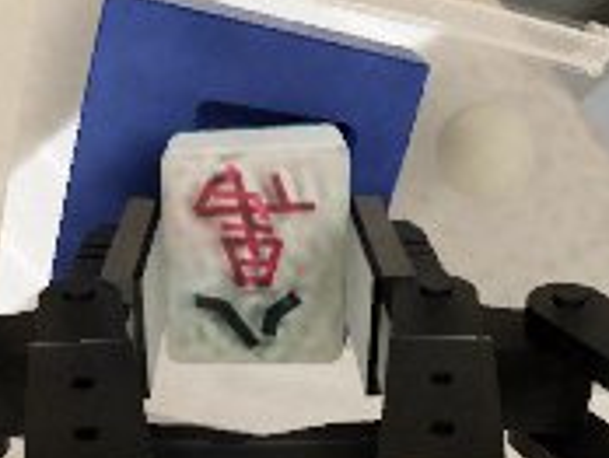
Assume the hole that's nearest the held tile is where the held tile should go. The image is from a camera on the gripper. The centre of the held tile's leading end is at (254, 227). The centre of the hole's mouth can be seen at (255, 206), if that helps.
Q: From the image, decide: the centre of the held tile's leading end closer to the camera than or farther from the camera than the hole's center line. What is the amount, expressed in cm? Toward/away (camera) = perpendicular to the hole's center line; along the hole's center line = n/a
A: 0.00 cm
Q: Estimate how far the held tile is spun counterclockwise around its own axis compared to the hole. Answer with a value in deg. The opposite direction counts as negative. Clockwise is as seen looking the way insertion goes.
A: 14
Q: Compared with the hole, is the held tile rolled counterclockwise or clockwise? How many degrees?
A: Counterclockwise, 14°
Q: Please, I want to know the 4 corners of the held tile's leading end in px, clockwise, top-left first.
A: (169, 122), (339, 121), (334, 323), (174, 324)
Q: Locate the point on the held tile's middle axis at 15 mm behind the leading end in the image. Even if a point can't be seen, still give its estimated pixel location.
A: (255, 253)
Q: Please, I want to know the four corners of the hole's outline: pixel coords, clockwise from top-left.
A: (200, 90), (359, 127), (305, 311), (156, 279)
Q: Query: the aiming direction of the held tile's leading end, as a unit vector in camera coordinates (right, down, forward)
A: [0.00, -0.09, 1.00]
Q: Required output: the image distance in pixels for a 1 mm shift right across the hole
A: 4.6
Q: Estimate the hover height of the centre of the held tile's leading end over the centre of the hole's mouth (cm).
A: 1.22 cm
